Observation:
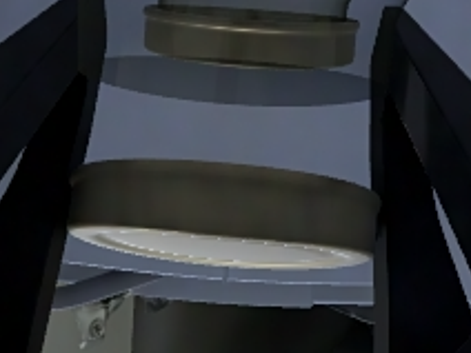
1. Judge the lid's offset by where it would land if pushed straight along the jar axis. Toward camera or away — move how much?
14 mm toward the camera.

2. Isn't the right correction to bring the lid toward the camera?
Yes

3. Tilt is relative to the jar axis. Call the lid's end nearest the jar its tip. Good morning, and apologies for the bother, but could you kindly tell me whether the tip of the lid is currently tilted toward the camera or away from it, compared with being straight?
Away
